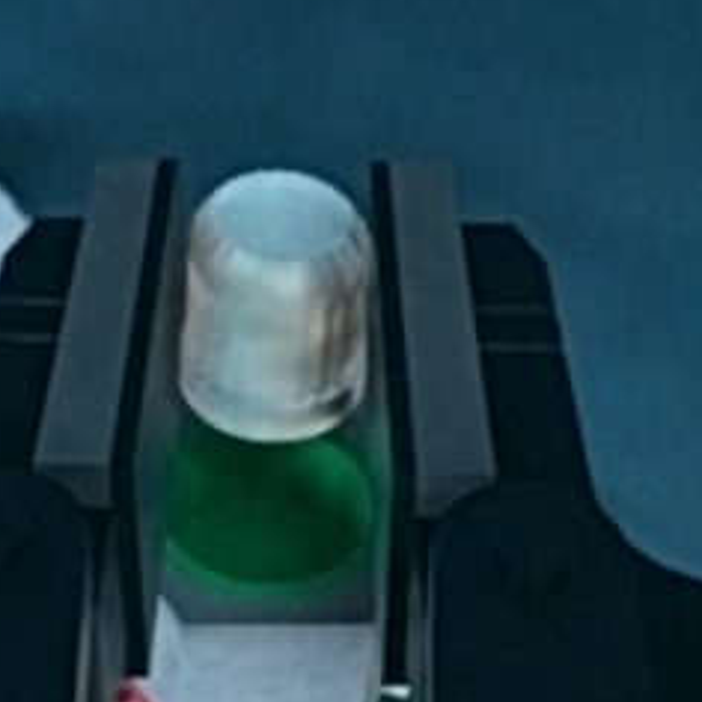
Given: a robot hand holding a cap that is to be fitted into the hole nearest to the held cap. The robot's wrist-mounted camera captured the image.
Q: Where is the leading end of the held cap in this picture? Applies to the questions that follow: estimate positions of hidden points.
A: (272, 375)

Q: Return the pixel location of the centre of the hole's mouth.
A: (265, 499)

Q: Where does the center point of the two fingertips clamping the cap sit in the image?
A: (272, 296)

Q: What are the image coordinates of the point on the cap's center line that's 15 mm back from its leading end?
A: (280, 240)

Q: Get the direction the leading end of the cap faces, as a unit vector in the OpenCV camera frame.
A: [-0.02, 0.83, 0.56]

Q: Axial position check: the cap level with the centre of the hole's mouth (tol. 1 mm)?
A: no

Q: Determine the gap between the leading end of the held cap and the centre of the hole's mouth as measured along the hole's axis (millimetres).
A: 18 mm

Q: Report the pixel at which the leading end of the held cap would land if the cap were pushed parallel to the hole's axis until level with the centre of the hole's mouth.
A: (259, 516)

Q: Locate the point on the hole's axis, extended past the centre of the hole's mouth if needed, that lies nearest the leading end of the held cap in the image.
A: (279, 359)

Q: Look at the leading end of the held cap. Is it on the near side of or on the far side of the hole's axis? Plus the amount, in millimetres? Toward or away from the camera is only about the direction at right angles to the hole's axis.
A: near side, 2 mm

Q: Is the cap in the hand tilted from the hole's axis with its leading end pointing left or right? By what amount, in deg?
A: right, 1°

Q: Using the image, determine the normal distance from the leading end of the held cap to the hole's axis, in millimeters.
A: 2 mm
